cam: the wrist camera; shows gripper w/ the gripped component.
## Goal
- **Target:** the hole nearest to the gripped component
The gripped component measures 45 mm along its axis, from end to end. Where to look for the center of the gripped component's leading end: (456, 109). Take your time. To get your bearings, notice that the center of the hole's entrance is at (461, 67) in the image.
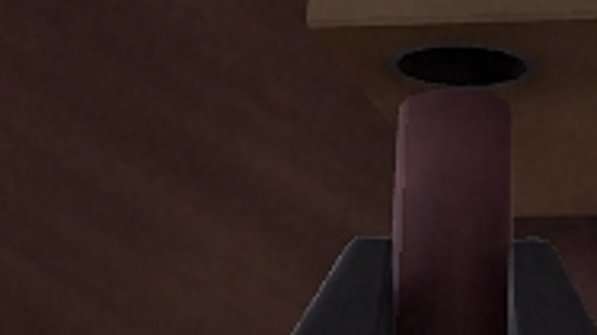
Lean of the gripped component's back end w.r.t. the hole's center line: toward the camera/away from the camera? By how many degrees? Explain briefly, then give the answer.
Leading end at (456, 109)
10 mm back along its center line: (452, 225)
If it were straight, that would be at (451, 228)
The difference has a component of 2.4 px toward the camera
At about 2.32 px/mm, that's 2.4 / 2.32 = 1.0 mm
Its back end leans asin(1.0 / 10) = 6° that way, so its leading end points away from the camera
=> toward, 6°

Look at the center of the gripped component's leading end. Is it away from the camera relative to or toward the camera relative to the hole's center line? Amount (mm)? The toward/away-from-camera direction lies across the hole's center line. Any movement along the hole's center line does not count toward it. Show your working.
Leading end at (456, 109), hole at (461, 67)
Gap along the axis ≈ 3.3 mm
Pushed straight in, it lands at (457, 72)
Its miss has a component of 5.4 px away from the camera
Scale that way ≈ 3.34 px/mm
Offset = 5.4 / 3.34 = 1.6 mm
=> away, 1.6 mm
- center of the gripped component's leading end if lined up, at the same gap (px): (460, 105)
